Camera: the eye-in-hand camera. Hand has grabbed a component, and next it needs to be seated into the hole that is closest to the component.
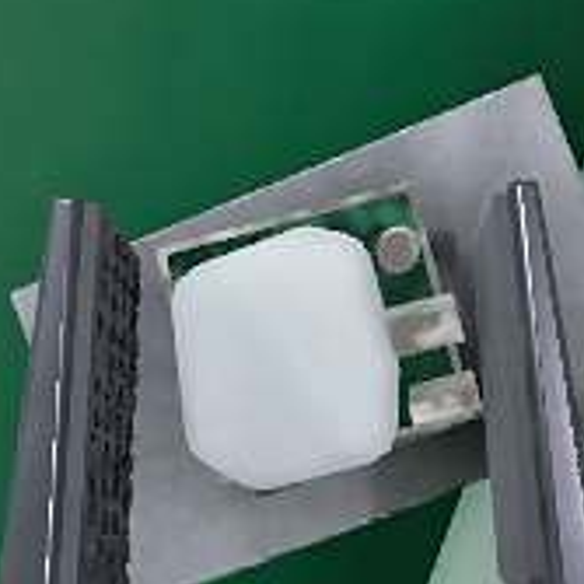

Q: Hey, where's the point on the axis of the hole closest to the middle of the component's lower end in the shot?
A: (322, 349)
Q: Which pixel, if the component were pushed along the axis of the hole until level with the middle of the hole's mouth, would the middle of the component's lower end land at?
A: (332, 324)
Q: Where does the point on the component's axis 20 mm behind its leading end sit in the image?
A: (305, 356)
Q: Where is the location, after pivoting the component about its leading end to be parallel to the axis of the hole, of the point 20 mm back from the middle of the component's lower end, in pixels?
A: (289, 349)
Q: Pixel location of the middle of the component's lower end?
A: (321, 330)
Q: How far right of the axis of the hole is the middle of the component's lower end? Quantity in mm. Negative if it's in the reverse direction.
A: -0.2
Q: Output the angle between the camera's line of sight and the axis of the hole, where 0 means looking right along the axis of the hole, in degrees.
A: 14 degrees
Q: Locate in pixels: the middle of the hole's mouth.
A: (334, 342)
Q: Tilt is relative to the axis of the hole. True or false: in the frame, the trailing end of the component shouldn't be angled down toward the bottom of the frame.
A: True
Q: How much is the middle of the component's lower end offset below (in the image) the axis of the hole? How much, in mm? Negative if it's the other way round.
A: -2.9
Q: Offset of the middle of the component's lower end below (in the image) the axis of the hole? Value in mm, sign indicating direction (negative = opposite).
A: -2.9
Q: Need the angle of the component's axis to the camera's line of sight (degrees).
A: 12 degrees
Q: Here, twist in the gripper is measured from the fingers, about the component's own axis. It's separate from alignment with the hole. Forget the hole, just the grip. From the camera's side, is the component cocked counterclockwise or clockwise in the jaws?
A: counterclockwise
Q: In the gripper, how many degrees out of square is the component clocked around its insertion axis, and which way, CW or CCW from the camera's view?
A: 13° CCW
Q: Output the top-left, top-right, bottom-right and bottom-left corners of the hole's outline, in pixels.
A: (171, 279), (412, 180), (503, 407), (256, 500)
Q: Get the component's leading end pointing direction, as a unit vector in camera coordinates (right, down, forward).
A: [0.00, -0.05, 1.00]
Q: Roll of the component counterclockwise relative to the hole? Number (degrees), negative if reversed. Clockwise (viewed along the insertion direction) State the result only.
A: -7
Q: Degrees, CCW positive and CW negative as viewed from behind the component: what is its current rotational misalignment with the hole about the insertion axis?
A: -7°
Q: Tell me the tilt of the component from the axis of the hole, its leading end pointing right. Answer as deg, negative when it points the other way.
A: -6
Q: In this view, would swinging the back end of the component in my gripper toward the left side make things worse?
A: No
